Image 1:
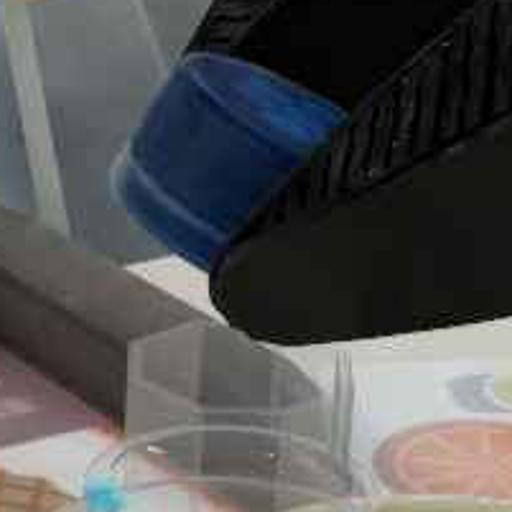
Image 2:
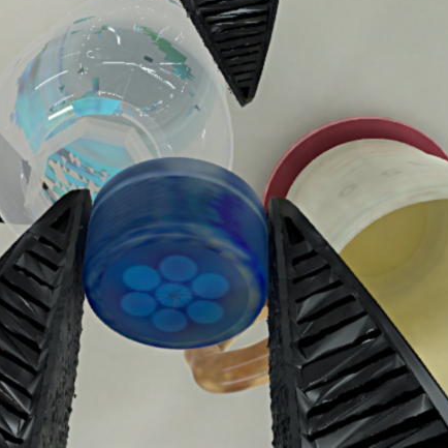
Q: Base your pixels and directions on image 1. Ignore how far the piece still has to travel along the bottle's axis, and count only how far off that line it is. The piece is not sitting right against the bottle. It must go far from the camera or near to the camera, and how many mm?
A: Near to the camera, by 16.4 mm.

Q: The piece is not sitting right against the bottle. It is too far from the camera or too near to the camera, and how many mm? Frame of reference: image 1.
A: Too far from the camera, by 16.4 mm.

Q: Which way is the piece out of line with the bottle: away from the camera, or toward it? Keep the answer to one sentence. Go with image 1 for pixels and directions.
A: It is out of line away from the camera.

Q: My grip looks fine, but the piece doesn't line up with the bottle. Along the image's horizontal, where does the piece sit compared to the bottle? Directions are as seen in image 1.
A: To the left of it.

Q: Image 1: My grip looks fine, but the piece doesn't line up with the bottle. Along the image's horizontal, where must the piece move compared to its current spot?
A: To the right of it.

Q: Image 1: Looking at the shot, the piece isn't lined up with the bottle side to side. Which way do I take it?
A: Right

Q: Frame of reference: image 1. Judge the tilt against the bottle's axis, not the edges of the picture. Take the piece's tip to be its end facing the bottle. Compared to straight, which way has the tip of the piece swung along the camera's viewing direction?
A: Toward the camera

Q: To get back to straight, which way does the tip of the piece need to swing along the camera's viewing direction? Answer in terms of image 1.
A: Away from the camera

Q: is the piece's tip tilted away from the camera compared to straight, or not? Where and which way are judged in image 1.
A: no

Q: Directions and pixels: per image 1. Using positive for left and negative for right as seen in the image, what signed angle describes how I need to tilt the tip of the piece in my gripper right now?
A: -25°
